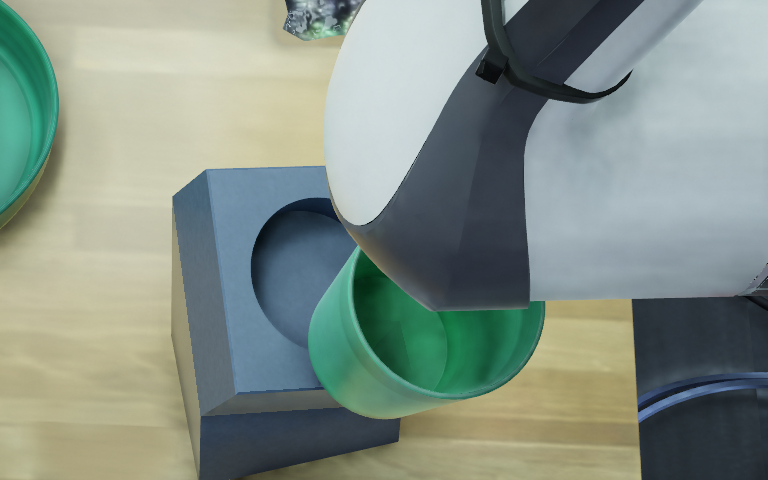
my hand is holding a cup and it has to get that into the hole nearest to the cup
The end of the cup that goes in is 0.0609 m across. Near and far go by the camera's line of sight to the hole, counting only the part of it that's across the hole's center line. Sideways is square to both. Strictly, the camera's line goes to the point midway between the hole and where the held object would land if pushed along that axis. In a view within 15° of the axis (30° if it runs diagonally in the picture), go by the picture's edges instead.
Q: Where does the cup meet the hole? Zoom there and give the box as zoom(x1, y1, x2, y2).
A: zoom(130, 40, 530, 440)
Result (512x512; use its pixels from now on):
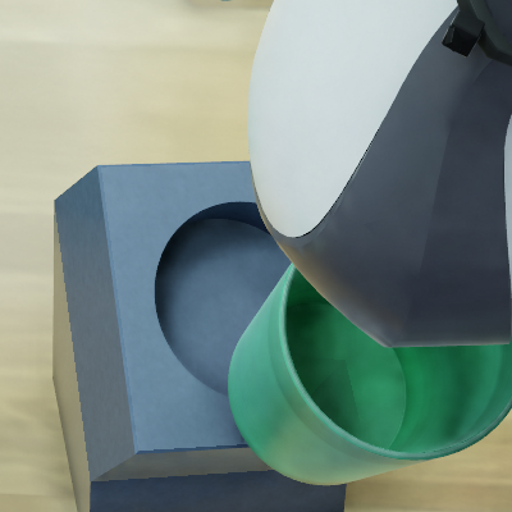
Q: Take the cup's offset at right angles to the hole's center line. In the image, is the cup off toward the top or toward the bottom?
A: Bottom
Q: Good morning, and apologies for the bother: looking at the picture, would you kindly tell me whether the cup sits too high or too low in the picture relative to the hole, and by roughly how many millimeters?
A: Too low, by 33.5 mm
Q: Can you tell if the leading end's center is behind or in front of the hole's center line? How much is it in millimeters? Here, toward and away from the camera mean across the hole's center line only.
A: 0.0 mm
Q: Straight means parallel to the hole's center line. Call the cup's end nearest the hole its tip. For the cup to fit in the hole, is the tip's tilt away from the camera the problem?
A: Yes
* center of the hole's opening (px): (251, 301)
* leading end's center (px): (318, 391)
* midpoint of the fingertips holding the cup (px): (424, 260)
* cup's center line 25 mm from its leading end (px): (343, 373)
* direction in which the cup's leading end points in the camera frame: [-0.29, 0.24, 0.93]
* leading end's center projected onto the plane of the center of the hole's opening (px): (310, 396)
